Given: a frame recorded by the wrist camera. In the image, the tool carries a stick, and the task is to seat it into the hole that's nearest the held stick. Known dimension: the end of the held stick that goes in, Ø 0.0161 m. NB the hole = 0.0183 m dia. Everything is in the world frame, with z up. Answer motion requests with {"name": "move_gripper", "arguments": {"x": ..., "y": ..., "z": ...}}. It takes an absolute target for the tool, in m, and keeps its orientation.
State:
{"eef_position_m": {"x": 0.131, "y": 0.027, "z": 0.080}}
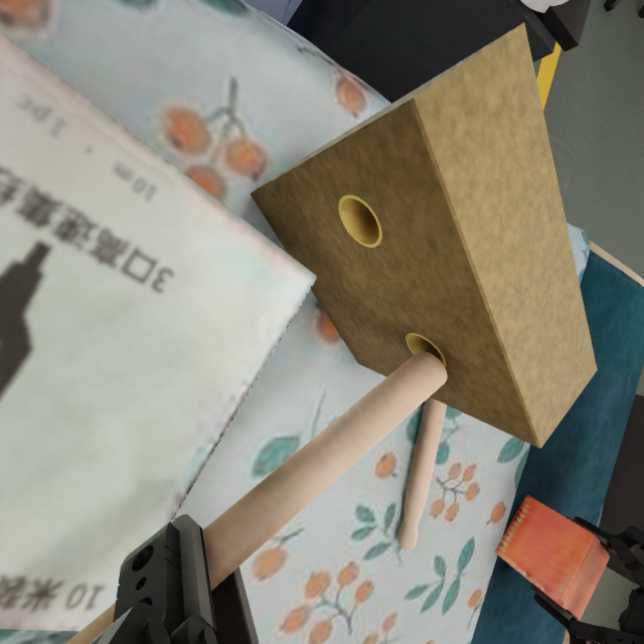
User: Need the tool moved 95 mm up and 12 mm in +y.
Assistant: {"name": "move_gripper", "arguments": {"x": 0.131, "y": 0.039, "z": 0.175}}
